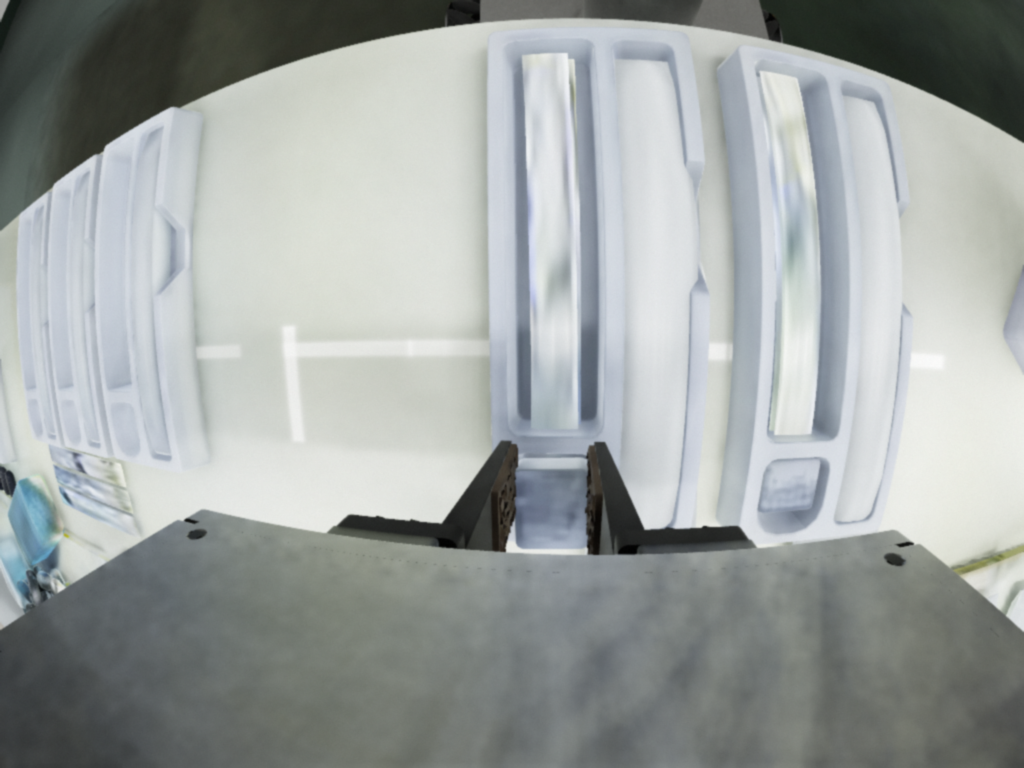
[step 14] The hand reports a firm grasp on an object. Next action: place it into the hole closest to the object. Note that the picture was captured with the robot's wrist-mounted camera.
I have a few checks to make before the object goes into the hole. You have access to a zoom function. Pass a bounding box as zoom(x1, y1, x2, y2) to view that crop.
zoom(420, 360, 660, 600)
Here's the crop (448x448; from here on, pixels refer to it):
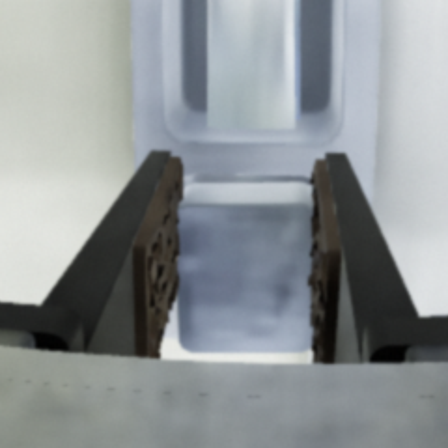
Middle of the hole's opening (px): (249, 247)
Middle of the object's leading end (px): (249, 252)
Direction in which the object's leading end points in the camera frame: [0.13, -0.10, 0.99]
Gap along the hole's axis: 18 mm
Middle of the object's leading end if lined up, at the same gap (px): (245, 281)
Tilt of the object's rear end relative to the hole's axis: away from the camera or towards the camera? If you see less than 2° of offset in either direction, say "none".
Towards
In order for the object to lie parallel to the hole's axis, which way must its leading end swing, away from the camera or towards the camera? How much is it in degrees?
Towards, 4°
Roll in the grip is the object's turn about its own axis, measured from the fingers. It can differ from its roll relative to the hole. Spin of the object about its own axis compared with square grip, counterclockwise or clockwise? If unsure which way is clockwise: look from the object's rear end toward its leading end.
Counterclockwise
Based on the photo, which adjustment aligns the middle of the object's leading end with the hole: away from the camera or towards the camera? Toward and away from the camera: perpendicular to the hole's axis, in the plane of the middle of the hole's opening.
Away
